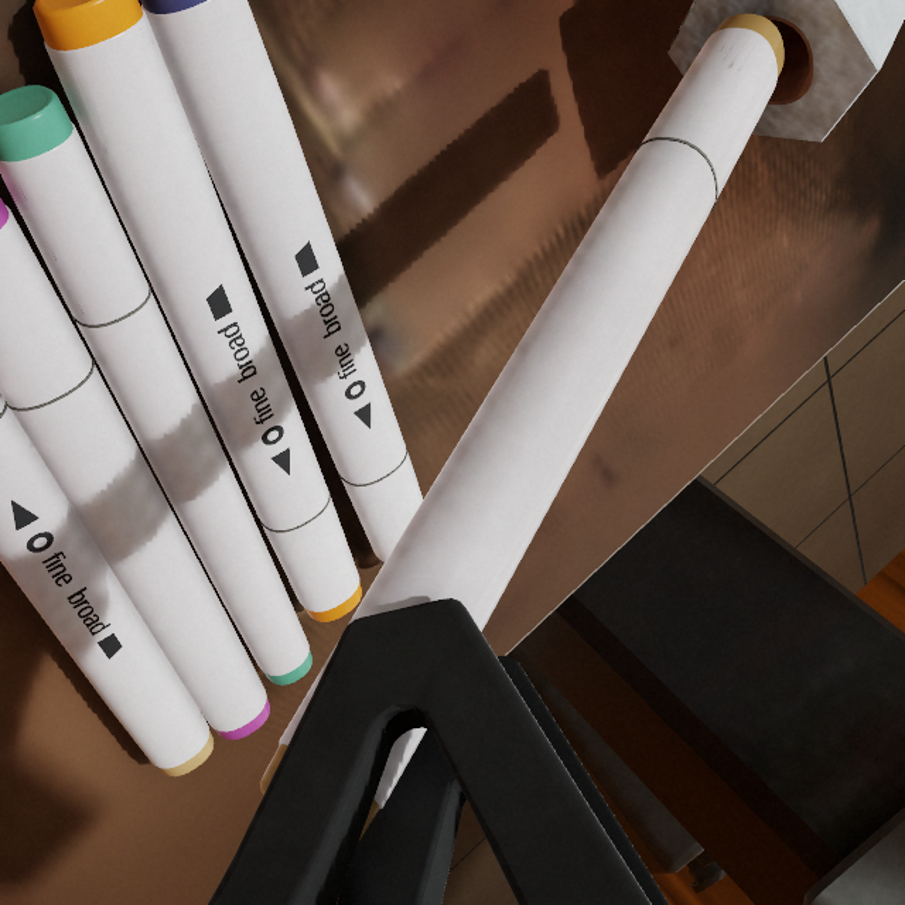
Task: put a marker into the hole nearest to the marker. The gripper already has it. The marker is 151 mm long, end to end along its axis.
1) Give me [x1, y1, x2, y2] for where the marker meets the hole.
[595, 0, 905, 310]
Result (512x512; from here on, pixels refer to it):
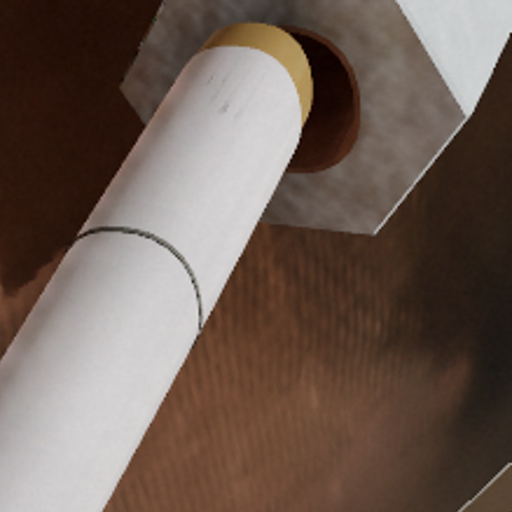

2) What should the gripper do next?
Shift the marker 3.9 mm to the right and 5.2 mm further from the camera. Then guide it straight in.
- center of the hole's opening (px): [285, 101]
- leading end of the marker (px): [257, 78]
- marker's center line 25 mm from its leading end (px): [173, 224]
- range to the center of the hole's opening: 22.0 cm
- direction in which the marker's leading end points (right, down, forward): [0.47, -0.76, 0.45]
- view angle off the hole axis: 40°
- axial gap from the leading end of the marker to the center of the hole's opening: 5.0 mm
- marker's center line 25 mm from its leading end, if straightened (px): [172, 227]
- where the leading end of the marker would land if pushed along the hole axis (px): [273, 50]
